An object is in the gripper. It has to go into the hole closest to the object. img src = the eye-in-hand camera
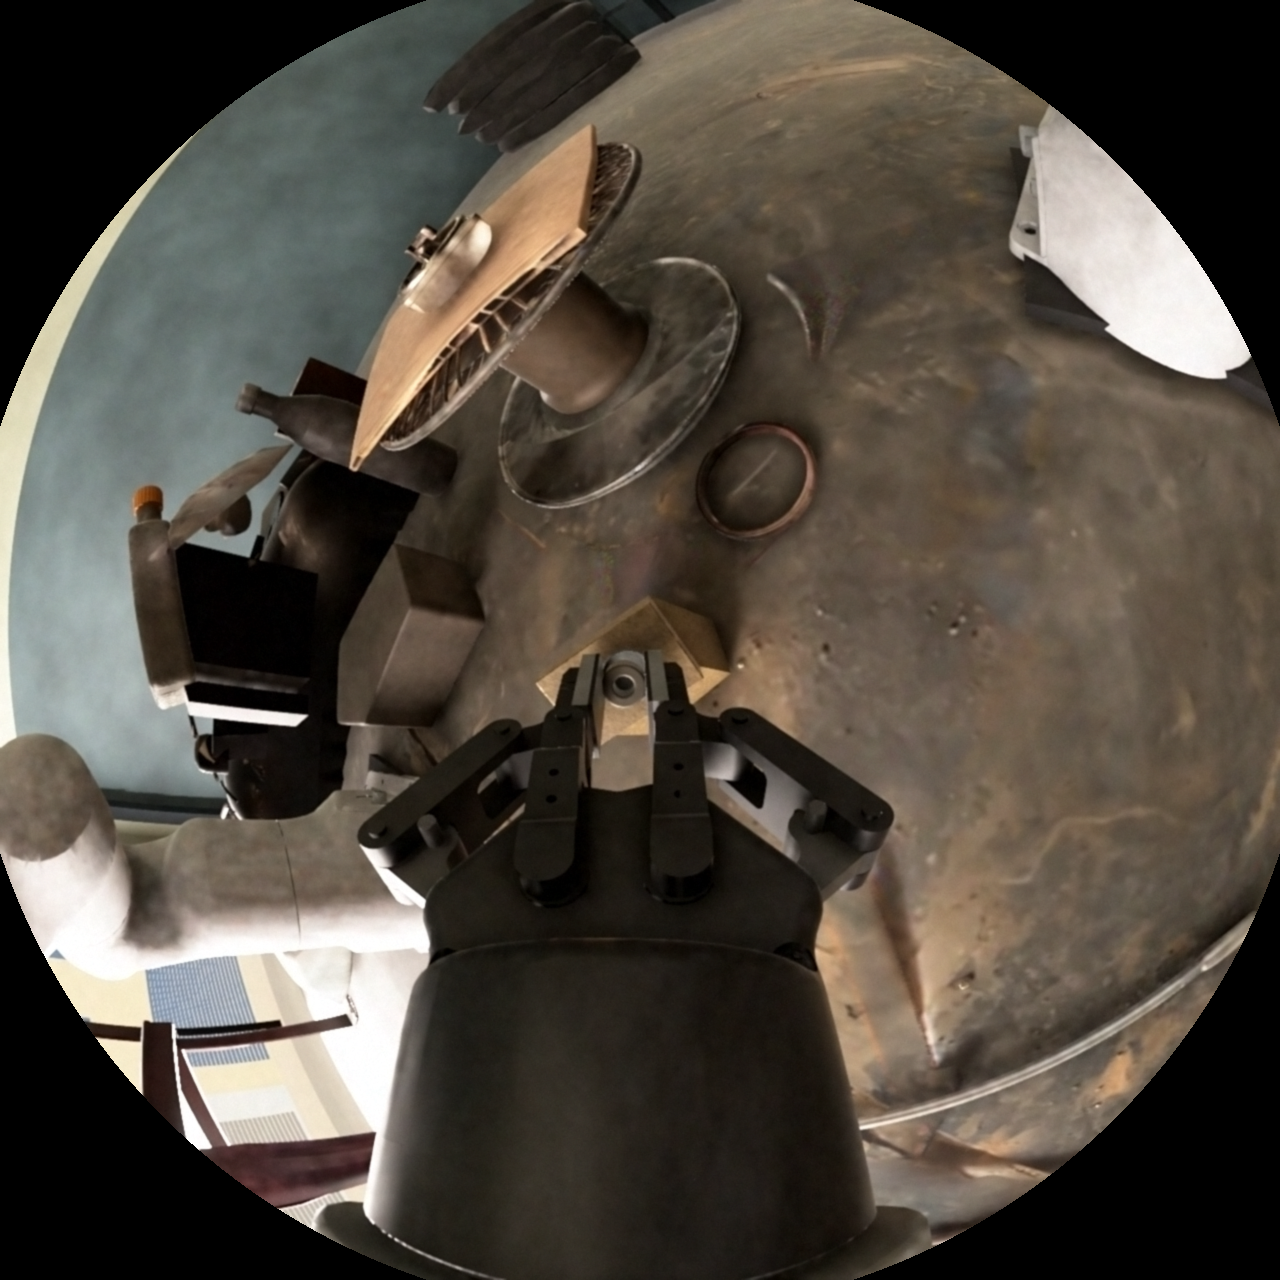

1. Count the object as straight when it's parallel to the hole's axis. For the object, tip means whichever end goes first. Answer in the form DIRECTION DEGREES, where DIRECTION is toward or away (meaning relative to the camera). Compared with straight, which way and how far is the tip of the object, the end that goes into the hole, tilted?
away 7

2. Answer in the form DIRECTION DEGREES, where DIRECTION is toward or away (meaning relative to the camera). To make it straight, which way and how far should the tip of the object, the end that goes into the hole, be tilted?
toward 7

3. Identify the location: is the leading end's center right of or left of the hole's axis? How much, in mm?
Left, 1.6 mm

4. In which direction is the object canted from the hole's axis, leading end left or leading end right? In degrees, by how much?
Right, 1 deg

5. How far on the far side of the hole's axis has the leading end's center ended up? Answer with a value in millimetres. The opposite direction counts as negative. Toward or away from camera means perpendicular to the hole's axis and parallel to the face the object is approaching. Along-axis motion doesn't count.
0.2

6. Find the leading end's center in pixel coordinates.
[624, 680]

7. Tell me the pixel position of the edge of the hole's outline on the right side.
[655, 678]

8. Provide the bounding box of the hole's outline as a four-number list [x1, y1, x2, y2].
[602, 650, 655, 701]

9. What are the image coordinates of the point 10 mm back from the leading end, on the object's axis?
[623, 686]

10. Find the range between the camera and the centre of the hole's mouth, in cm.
18.9 cm

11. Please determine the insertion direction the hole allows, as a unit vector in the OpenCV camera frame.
[0.00, -0.26, 0.96]

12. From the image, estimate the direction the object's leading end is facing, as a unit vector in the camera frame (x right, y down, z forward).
[0.00, -0.13, 0.99]

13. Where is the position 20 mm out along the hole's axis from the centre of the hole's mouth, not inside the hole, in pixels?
[627, 695]

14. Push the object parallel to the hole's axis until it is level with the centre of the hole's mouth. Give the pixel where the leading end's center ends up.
[624, 676]

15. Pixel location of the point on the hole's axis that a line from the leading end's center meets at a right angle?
[628, 680]

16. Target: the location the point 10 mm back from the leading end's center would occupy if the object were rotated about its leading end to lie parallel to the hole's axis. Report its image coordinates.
[623, 689]

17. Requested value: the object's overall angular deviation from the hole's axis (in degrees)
8 deg
